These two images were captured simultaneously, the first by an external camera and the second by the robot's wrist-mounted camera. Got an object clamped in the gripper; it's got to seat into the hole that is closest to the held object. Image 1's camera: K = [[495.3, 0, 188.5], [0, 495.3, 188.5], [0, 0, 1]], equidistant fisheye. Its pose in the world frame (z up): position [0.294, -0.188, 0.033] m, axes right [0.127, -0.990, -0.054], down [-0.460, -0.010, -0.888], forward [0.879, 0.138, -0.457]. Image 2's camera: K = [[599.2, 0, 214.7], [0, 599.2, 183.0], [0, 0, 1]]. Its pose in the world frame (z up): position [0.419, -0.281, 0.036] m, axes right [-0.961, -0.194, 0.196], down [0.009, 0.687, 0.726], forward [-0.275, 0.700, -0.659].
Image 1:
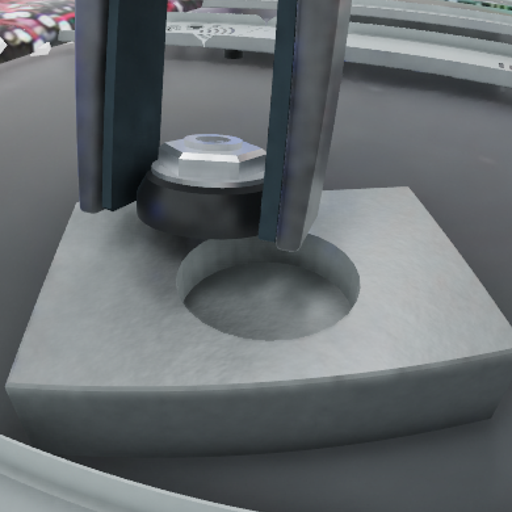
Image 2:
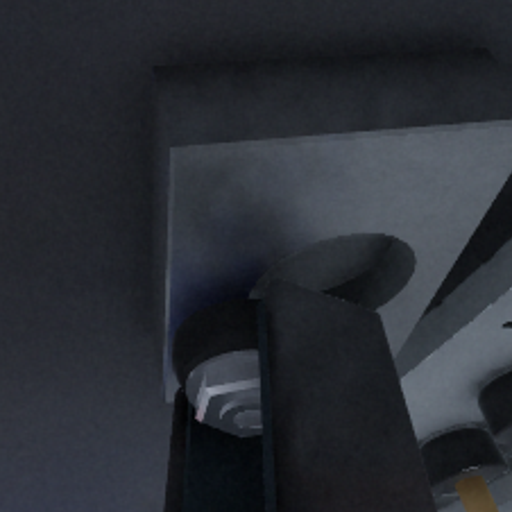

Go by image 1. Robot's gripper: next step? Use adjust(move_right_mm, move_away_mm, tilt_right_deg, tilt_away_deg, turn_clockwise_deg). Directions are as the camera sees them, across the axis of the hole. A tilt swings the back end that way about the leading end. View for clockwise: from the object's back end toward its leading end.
adjust(11.2, -15.6, -4, -11, 0)

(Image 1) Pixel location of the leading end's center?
[209, 212]

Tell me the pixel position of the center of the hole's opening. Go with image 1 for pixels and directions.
[268, 275]

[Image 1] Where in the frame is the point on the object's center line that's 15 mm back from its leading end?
[213, 139]

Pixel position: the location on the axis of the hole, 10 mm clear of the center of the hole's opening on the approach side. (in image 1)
[270, 228]

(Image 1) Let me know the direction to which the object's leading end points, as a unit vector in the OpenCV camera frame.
[-0.03, 0.96, 0.28]

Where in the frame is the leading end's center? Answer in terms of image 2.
[248, 345]

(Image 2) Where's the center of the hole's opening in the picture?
[332, 287]

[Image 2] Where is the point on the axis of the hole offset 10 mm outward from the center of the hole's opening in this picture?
[349, 334]

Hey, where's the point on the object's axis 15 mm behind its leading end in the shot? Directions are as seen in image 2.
[252, 419]

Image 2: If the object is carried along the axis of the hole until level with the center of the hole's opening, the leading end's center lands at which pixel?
[243, 325]

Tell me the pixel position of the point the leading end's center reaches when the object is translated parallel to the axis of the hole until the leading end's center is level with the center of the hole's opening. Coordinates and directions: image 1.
[210, 230]

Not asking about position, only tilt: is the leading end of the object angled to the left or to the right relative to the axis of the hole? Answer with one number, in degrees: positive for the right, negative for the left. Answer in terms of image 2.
9

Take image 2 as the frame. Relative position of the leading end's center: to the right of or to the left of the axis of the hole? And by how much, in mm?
Left, 18.7 mm
